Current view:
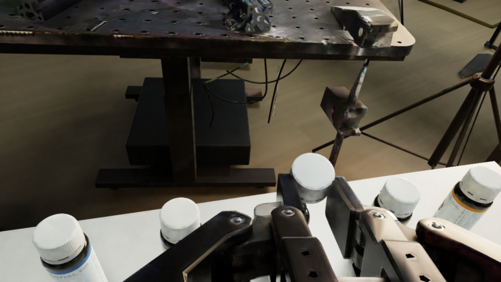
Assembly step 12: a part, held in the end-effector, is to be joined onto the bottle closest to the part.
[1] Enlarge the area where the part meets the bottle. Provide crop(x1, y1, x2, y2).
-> crop(250, 150, 380, 280)
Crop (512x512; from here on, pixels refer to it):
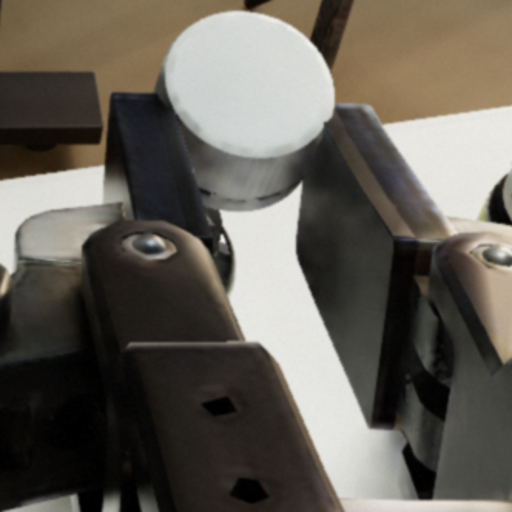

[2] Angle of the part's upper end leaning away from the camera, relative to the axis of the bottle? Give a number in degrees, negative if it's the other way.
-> -12

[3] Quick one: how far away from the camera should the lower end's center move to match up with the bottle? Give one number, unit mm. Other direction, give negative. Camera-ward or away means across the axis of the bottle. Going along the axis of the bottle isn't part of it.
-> 8.9

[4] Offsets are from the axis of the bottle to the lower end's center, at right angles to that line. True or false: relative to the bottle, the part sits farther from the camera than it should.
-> False

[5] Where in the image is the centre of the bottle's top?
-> x=168, y=218

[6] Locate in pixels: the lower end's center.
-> x=228, y=135

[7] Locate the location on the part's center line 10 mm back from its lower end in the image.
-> x=243, y=97

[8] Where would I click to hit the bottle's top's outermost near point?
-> x=156, y=261

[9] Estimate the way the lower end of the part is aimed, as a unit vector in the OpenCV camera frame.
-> [-0.04, 0.57, 0.82]

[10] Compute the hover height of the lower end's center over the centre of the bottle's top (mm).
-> 30.6 mm

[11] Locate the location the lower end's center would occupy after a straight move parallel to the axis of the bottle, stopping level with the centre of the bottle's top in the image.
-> x=189, y=275
